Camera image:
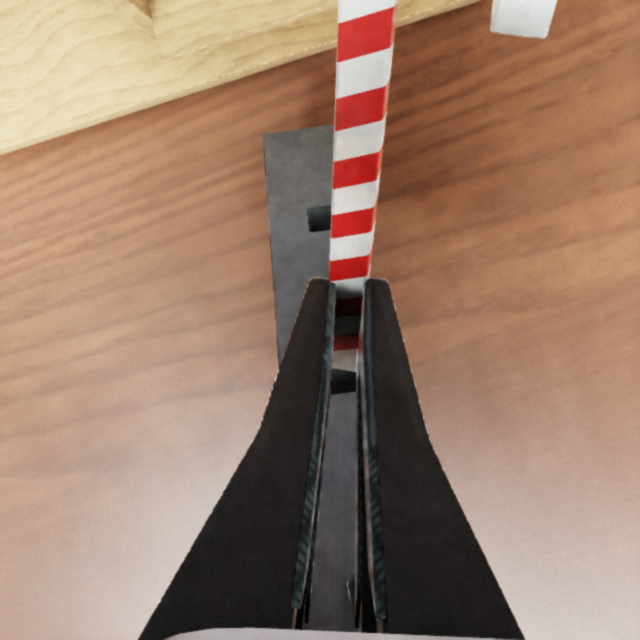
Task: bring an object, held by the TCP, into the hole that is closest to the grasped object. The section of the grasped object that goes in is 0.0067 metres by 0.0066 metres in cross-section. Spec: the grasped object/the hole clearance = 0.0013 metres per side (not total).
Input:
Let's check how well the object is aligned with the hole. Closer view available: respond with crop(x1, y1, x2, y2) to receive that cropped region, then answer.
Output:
crop(180, 200, 470, 490)
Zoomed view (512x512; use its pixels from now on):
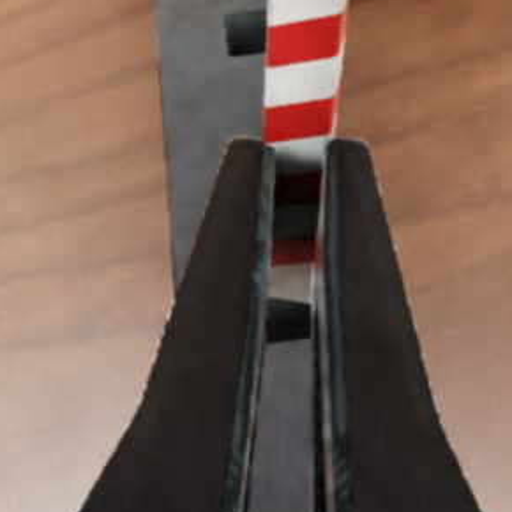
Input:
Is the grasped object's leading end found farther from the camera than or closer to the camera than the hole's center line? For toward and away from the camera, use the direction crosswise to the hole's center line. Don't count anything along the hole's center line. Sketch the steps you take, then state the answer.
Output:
Leading end at [289, 278], hole at [290, 310]
Gap along the axis ≈ 23.9 mm
Pushed straight in, it lands at [301, 373]
Its miss has a component of 63.9 px closer to the camera
Scale that way ≈ 6.58 px/mm
Offset = 63.9 / 6.58 = 9.7 mm
Final answer: closer
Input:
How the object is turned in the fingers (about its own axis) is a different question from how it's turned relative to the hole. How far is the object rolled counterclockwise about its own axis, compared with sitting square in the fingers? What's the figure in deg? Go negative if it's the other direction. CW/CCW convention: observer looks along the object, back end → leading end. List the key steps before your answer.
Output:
Across its leading end, its midline runs from [262, 273] to [317, 283]
Square in the fingers, that would run from [261, 276] to [318, 279]
So it's rolled about 8° clockwise
Final answer: -8
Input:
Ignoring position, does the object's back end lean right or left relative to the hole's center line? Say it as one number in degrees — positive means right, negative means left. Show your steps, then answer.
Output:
Leading end at [289, 278]
30 mm back along its center line: [301, 112]
If it were straight, that would be at [271, 118]
The difference has a component of 31.1 px right
At about 10.18 px/mm, that's 31.1 / 10.18 = 3.1 mm
Its back end leans asin(3.1 / 30) = 6° that way, so its leading end points left
Final answer: 6
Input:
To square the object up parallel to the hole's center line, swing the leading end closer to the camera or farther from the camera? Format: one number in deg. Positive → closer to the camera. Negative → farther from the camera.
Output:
-1
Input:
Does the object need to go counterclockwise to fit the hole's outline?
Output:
Yes
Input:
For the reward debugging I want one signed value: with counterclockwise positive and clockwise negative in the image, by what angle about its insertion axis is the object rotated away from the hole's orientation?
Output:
-16°
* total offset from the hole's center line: 9.7 mm
